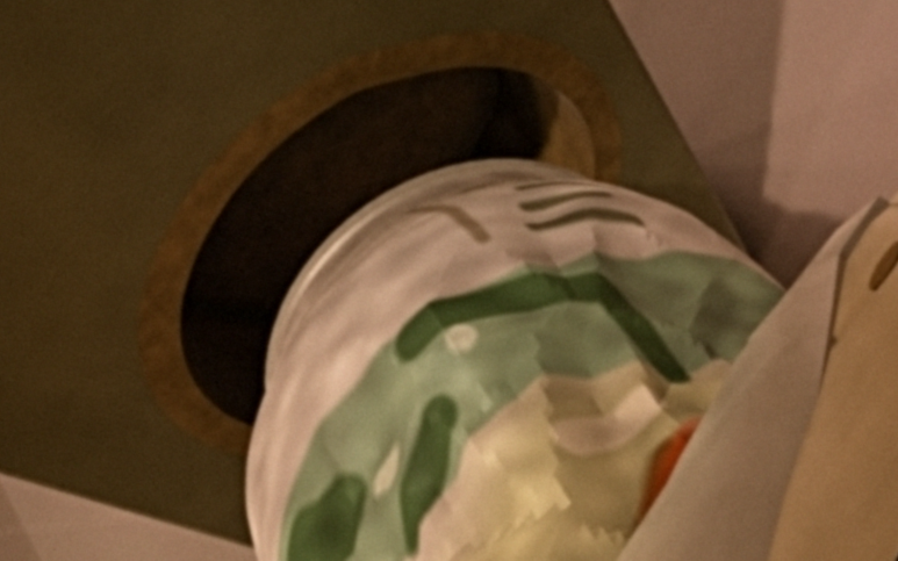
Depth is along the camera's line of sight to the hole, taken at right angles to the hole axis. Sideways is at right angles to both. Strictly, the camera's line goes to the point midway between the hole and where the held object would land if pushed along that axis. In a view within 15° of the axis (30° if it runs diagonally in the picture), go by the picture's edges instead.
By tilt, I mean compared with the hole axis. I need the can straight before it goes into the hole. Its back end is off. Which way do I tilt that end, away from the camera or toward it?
Away from the camera.
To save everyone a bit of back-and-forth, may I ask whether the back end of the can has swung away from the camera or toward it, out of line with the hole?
Toward
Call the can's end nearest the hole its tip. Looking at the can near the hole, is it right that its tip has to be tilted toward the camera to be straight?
Yes
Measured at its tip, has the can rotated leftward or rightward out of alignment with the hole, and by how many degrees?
Rightward, 3°
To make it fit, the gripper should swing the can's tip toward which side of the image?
Left
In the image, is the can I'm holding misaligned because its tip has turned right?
Yes
